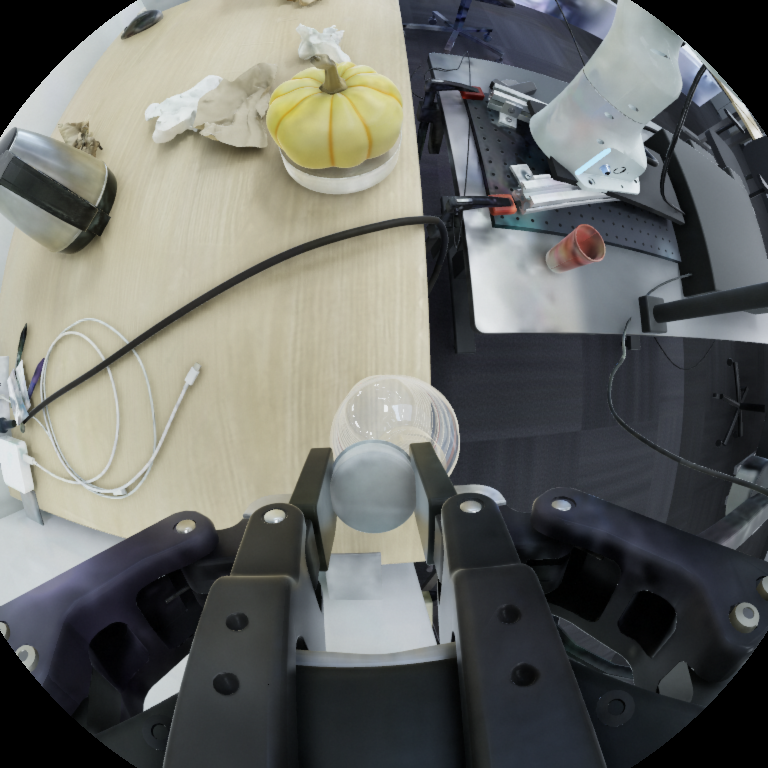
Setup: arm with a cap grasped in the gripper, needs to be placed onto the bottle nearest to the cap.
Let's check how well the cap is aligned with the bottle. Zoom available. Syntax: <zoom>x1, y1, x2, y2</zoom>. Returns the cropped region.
<zoom>270, 360, 510, 600</zoom>
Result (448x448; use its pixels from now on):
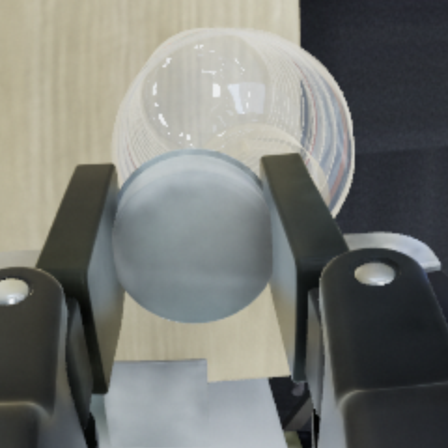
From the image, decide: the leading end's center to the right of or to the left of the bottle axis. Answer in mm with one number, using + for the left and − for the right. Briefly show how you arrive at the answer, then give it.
Leading end at [193, 227], bottle at [262, 205]
Gap along the axis ≈ 2.5 mm
Pushed straight on, it lands at [192, 222]
Its miss has a component of 72.1 px to the left
Scale that way ≈ 5.54 px/mm
Offset = 72.1 / 5.54 = 13.0 mm
So: 13.0
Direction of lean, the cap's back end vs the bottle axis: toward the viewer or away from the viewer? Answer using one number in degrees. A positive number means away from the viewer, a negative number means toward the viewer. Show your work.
If it were straight, the cap would be seen about 20° from end-on
It's seen about 20° from end-on
Its back end leans 20 - 20 = 0°
So: 0
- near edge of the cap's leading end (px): [168, 150]
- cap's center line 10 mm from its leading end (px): [194, 248]
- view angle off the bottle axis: 20°
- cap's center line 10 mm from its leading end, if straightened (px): [195, 247]
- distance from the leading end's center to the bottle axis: 13.0 mm
